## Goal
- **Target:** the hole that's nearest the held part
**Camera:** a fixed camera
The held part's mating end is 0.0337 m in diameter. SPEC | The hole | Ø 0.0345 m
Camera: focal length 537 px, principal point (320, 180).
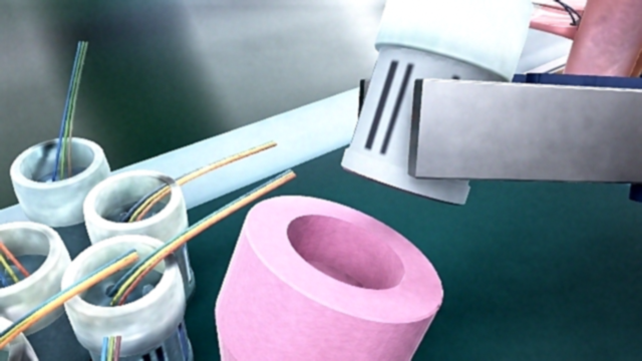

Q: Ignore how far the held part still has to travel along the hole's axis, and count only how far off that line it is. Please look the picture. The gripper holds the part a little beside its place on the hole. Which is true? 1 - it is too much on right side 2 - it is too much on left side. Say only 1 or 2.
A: 1
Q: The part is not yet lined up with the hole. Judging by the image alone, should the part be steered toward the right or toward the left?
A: Toward the left
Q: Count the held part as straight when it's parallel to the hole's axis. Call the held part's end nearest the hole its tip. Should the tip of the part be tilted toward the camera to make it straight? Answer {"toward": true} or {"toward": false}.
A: {"toward": false}
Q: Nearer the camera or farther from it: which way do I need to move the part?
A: Nearer the camera.
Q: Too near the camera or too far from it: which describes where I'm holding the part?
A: Too far from it.
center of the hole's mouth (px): (346, 249)
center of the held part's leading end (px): (401, 185)
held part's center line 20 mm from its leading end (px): (424, 112)
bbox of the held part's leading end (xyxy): [340, 166, 463, 206]
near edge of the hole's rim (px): (331, 277)
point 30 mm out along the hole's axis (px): (389, 152)
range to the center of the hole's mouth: 14.8 cm
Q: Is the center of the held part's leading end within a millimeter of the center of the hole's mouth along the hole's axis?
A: no
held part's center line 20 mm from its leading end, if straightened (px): (433, 116)
